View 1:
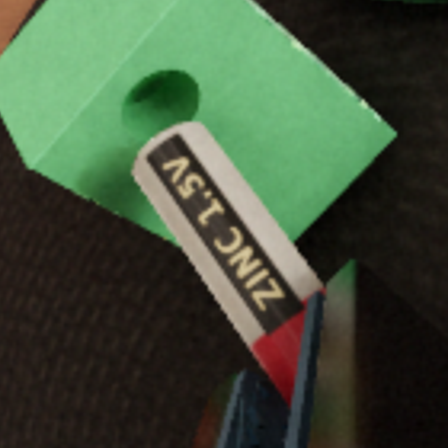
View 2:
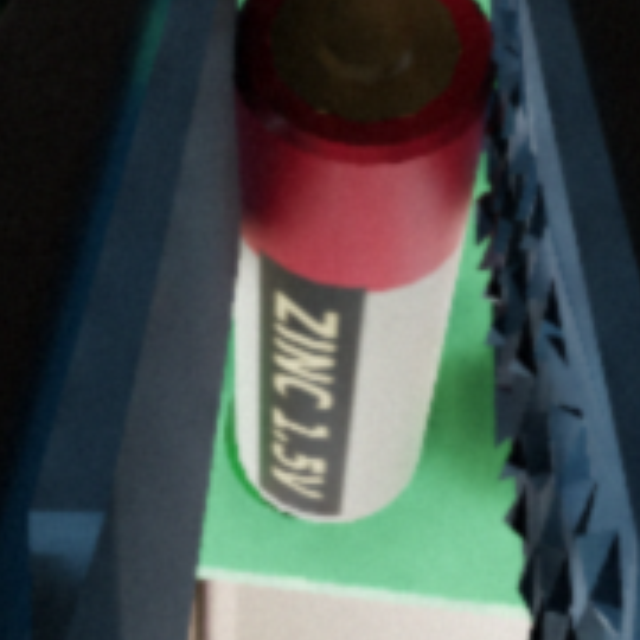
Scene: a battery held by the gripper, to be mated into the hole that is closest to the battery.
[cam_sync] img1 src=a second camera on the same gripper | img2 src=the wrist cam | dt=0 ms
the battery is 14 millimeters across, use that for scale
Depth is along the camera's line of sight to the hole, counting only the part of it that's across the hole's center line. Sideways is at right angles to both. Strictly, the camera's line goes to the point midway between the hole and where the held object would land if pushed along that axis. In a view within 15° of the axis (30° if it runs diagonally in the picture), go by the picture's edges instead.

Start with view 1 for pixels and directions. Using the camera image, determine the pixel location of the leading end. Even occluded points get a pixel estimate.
[166, 147]
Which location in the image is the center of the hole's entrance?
[161, 106]
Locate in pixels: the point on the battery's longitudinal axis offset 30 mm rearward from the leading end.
[270, 294]
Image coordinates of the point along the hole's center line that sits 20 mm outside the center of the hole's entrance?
[212, 174]
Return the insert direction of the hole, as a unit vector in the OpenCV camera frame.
[-0.42, -0.57, 0.71]
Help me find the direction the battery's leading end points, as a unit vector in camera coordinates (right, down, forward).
[-0.52, -0.73, 0.44]
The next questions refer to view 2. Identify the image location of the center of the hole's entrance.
[312, 430]
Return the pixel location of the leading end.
[329, 443]
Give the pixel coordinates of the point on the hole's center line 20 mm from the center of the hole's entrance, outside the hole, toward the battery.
[278, 392]
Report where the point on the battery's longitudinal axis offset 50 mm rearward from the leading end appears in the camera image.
[365, 36]
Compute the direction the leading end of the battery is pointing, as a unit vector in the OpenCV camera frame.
[-0.09, 0.43, 0.90]
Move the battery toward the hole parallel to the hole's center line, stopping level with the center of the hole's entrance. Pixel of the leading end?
[342, 459]
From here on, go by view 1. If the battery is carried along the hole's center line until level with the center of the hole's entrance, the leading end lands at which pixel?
[142, 114]
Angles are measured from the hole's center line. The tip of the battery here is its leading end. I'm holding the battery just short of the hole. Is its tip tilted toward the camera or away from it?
Toward the camera.
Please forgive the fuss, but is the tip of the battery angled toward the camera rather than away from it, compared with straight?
Yes
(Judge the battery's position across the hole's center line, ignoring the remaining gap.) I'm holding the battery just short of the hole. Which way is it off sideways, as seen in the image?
Left.
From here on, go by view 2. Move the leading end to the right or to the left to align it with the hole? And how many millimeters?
Left, 3 mm
